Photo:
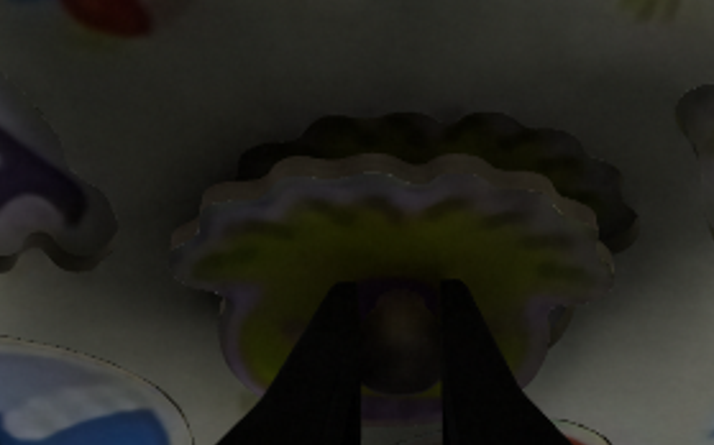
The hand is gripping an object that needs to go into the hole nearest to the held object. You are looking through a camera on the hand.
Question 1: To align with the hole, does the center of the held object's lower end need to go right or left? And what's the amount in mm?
4.0 mm right
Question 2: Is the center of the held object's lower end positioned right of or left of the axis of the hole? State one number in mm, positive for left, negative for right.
4.0
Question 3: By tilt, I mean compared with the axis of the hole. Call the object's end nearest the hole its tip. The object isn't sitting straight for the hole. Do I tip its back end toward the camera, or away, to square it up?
Toward
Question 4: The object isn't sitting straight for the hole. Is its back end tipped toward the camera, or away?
Away
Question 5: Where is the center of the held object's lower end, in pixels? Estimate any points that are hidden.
(394, 285)
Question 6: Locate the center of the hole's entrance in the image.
(422, 252)
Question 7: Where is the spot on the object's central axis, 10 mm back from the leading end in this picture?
(393, 342)
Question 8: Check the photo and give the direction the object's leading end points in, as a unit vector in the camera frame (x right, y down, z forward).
[-0.09, -0.72, 0.69]
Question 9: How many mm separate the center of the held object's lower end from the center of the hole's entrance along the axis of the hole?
7.0 mm
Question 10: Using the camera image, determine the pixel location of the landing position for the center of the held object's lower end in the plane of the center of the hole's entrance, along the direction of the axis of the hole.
(394, 249)
